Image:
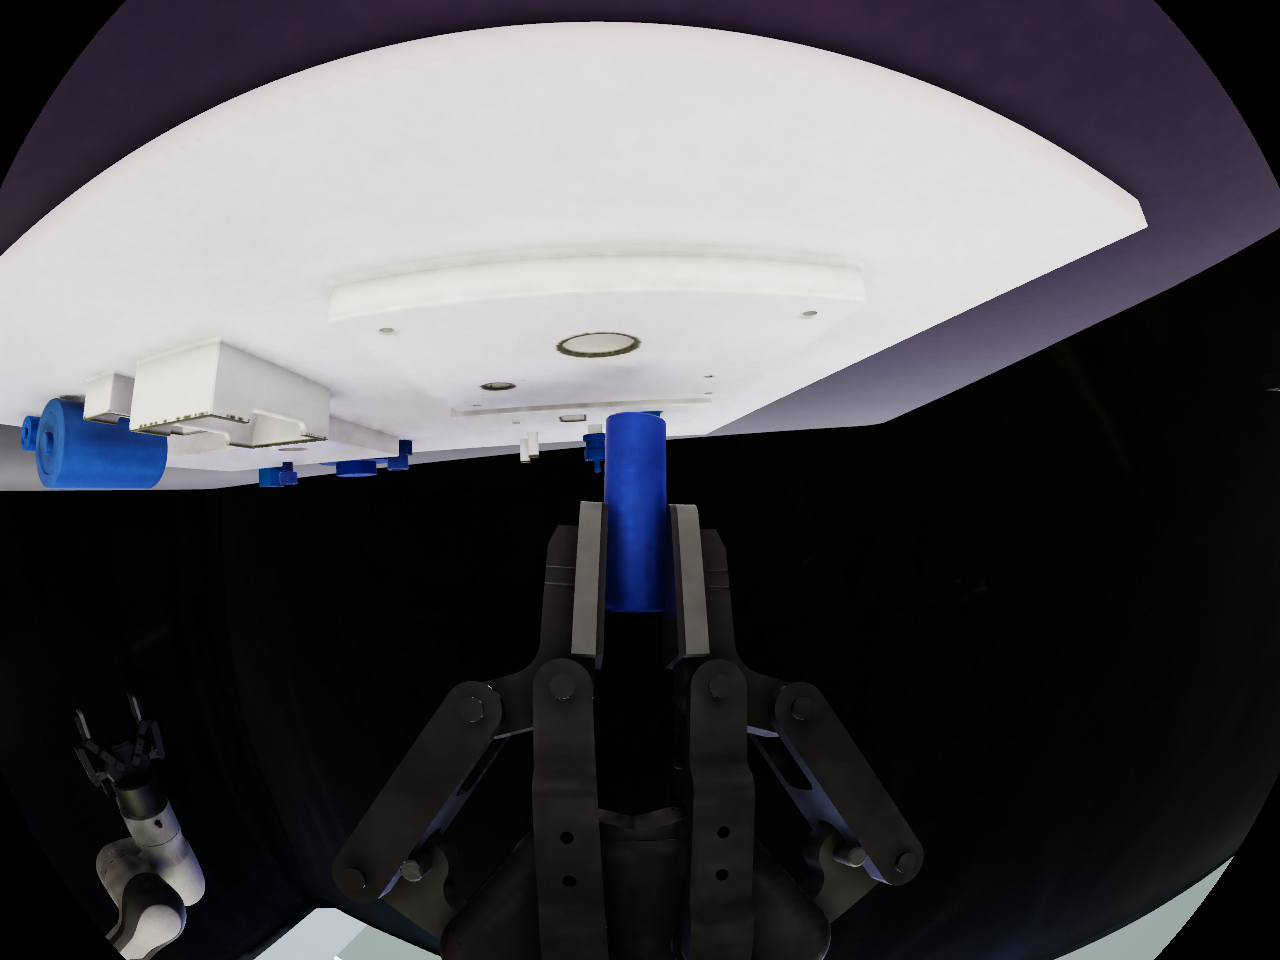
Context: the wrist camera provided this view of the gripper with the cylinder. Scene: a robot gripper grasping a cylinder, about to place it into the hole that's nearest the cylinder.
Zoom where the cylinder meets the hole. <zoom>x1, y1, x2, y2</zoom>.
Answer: <zoom>390, 230, 820, 660</zoom>
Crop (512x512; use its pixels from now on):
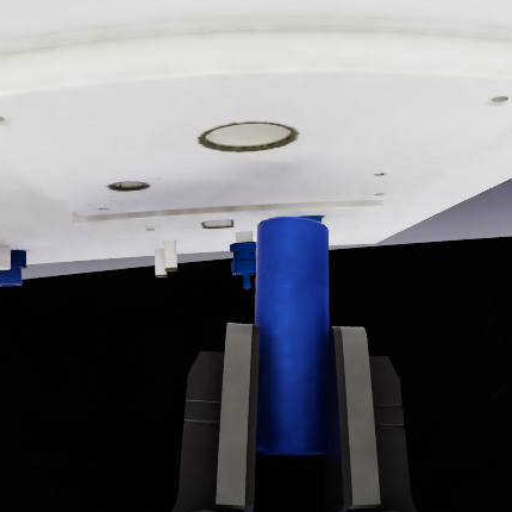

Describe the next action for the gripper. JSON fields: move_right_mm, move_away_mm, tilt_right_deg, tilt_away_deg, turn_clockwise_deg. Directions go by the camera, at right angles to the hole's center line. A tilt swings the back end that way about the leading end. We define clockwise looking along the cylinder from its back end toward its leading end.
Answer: {"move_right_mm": -8.4, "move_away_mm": -10.2, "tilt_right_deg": 4, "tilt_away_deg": 9, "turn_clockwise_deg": 0}

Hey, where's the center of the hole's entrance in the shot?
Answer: x=248, y=138

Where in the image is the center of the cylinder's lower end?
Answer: x=292, y=225

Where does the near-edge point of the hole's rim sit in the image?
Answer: x=246, y=124

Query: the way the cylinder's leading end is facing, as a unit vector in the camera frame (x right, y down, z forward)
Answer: [0.01, -0.98, 0.18]

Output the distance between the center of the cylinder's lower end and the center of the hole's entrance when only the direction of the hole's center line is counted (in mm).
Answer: 17 mm

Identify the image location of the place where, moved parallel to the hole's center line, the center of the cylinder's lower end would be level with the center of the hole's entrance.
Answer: x=288, y=149
